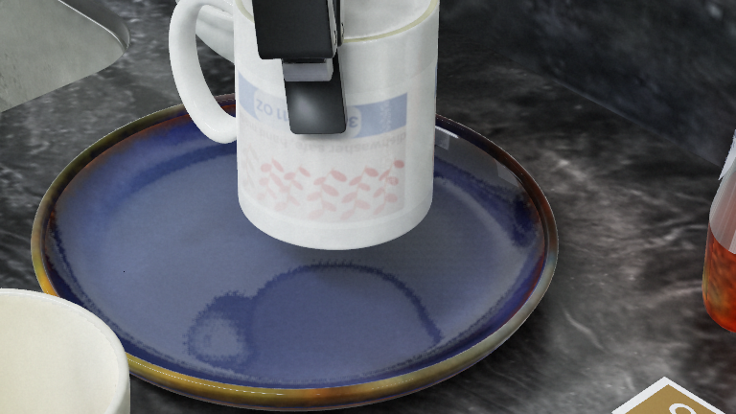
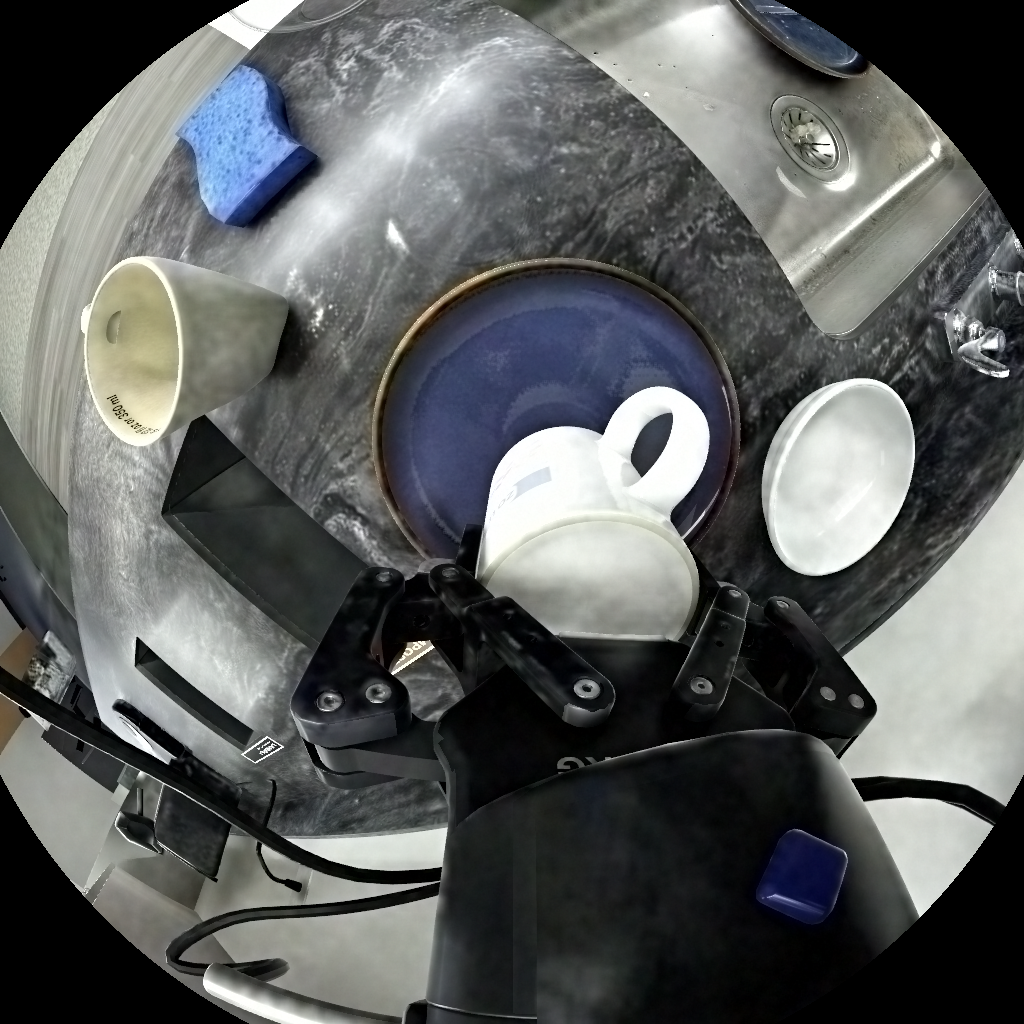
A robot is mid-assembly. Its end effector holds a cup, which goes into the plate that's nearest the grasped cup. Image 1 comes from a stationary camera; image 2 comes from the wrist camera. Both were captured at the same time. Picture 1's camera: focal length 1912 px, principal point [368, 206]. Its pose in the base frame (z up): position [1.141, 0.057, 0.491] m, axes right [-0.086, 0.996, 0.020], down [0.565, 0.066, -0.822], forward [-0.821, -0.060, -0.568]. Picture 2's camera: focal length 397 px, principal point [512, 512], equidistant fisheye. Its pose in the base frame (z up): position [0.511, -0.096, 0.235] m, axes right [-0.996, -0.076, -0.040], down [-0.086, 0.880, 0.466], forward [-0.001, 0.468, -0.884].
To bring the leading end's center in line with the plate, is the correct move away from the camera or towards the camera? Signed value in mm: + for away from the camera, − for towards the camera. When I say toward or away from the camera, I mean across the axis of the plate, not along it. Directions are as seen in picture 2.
-16.2
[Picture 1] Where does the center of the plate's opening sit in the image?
[296, 224]
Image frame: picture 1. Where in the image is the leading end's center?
[335, 196]
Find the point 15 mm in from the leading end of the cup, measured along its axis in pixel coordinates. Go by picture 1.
[335, 165]
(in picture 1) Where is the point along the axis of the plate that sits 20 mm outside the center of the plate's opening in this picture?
[296, 185]
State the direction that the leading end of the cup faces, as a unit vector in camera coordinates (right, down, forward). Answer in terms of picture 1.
[-0.01, 0.83, 0.55]
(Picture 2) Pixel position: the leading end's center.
[564, 497]
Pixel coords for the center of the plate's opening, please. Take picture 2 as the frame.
[561, 460]
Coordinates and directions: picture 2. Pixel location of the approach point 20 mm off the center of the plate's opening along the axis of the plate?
[564, 474]
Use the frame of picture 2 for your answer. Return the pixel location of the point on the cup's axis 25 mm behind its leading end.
[569, 519]
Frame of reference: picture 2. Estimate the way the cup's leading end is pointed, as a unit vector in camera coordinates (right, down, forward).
[0.02, -0.46, 0.89]
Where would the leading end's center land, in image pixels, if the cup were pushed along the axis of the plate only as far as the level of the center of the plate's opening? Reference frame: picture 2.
[562, 487]
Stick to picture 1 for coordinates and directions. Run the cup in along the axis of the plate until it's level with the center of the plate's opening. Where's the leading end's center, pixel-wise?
[335, 223]
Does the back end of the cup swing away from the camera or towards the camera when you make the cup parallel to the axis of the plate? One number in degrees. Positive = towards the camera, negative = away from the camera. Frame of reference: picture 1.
1
